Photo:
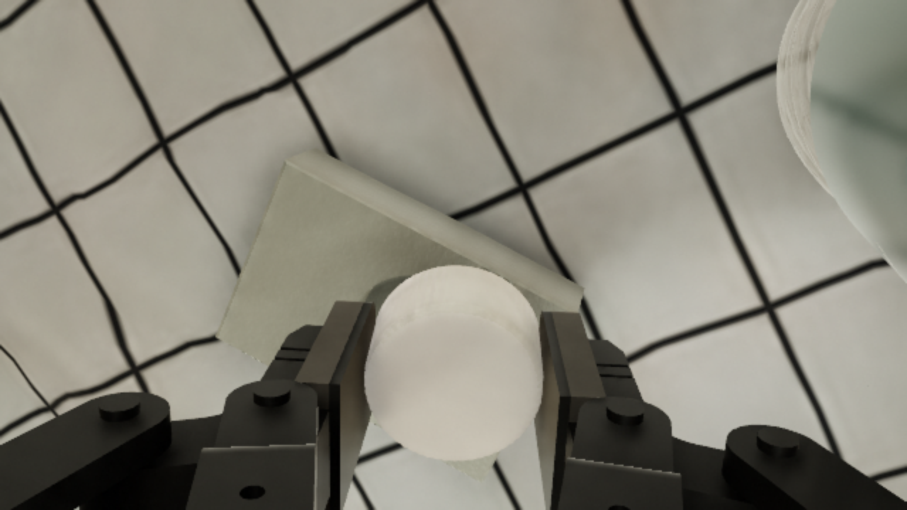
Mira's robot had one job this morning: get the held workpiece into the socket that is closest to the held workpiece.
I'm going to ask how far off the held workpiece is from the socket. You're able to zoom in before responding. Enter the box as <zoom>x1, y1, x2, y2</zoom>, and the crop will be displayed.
<zoom>260, 10, 750, 500</zoom>
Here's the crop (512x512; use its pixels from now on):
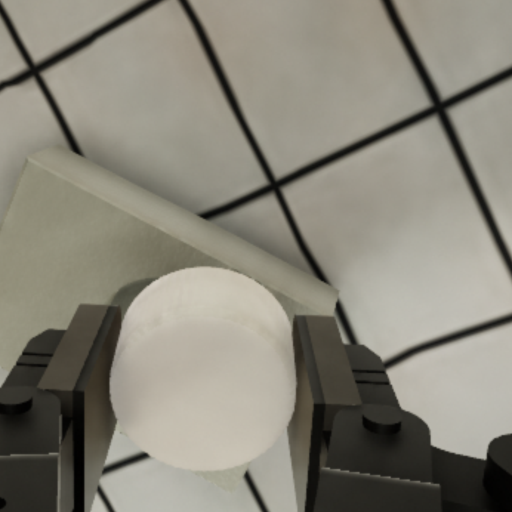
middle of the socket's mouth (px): (162, 349)
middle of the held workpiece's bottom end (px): (206, 347)
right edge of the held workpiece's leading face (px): (293, 346)
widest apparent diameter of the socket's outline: 149 px
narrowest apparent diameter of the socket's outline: 134 px
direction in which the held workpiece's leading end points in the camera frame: [0.04, -0.37, 0.93]
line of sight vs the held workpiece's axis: 27°
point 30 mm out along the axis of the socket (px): (119, 407)
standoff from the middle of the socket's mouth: 27.7 mm
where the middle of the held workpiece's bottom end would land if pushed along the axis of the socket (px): (235, 299)
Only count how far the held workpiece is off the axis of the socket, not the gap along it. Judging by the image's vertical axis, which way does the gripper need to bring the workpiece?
Down
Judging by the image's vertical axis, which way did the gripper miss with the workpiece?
Up
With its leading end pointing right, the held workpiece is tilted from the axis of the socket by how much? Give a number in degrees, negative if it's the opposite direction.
-11
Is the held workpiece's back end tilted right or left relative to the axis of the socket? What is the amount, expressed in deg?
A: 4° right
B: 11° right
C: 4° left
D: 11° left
B
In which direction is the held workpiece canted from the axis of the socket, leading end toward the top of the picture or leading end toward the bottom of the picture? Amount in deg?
up, 6°
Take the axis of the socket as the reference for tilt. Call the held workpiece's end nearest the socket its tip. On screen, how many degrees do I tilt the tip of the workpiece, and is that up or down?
6°, down
